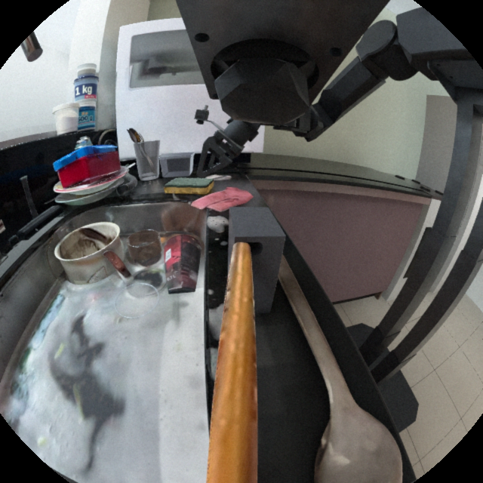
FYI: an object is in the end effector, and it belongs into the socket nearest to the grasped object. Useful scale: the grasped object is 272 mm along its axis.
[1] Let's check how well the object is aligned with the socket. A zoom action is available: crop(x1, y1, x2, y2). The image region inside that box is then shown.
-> crop(200, 220, 300, 320)
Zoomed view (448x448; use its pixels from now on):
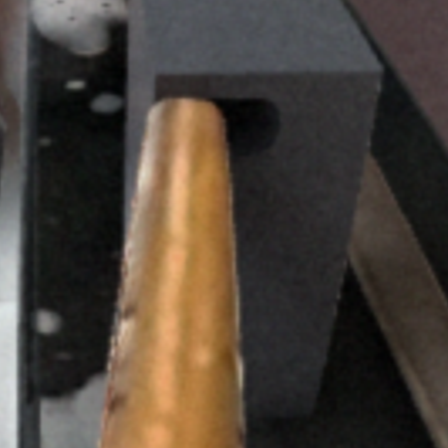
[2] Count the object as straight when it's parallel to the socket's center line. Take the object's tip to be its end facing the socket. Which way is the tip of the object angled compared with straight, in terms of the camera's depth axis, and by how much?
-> Toward the camera, 3°
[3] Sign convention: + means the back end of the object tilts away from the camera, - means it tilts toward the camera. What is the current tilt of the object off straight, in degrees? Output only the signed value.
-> +3
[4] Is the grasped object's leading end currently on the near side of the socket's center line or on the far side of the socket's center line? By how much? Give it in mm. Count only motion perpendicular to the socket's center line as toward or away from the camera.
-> Near side, 4 mm
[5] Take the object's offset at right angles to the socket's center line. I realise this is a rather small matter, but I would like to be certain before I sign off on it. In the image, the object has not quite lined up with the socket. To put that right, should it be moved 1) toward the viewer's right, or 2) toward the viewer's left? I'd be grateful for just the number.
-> 1
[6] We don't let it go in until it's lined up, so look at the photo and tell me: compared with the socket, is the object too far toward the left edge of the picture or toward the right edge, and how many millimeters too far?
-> Toward the left edge, 6 mm
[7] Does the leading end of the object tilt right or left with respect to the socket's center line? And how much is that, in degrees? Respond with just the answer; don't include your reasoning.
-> Right, 9°
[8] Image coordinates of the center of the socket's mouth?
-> (231, 128)
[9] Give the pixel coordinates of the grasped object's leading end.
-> (185, 120)
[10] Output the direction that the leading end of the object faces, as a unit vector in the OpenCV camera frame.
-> [0.02, -0.58, 0.82]
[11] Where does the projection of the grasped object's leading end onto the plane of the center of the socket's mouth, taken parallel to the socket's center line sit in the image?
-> (184, 116)
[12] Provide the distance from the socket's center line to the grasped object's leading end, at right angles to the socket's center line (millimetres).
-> 7 mm
